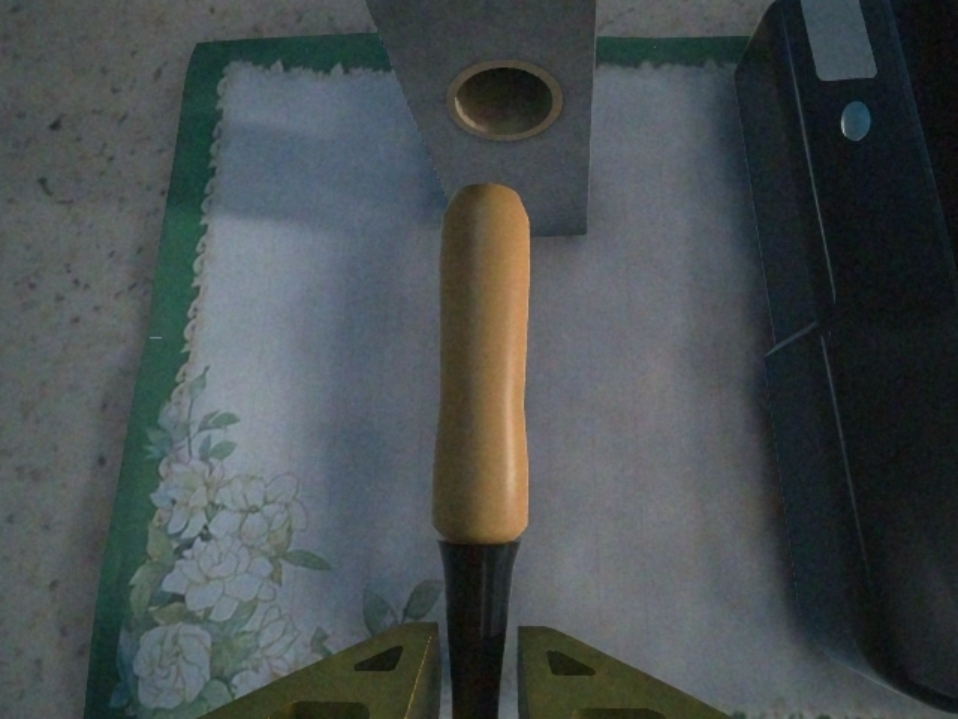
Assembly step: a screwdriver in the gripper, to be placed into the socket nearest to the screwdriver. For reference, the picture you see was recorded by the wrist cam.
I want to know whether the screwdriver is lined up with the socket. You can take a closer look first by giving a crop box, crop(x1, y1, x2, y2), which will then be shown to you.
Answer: crop(260, 0, 760, 500)
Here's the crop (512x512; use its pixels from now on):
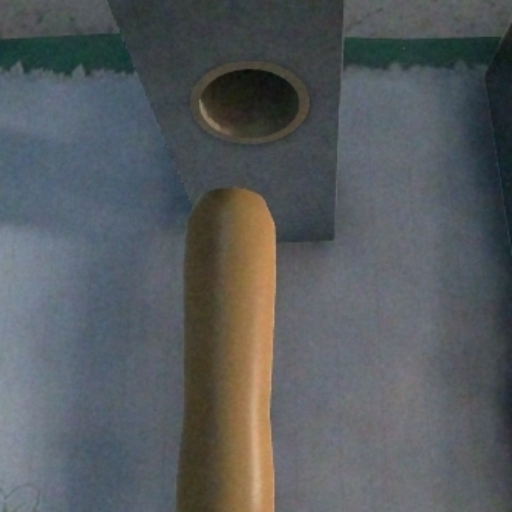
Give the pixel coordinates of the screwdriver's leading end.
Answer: (230, 198)
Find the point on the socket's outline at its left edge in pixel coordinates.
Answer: (199, 105)
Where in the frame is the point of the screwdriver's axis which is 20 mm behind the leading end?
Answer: (228, 318)
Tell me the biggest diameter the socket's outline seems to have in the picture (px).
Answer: 100 px
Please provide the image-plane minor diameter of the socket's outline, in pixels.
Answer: 69 px
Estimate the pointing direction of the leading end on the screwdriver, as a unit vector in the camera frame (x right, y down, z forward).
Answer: [0.02, -0.99, 0.16]
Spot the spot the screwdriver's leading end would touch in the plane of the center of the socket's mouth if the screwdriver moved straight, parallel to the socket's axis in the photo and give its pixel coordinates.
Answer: (232, 132)
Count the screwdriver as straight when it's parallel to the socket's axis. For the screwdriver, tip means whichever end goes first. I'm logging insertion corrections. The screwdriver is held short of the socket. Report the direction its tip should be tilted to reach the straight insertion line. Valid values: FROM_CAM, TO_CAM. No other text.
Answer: FROM_CAM
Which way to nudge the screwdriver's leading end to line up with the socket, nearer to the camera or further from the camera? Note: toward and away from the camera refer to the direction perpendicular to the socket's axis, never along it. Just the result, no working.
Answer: Nearer
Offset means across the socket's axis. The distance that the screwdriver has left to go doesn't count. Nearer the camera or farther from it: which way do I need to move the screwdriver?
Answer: Nearer the camera.
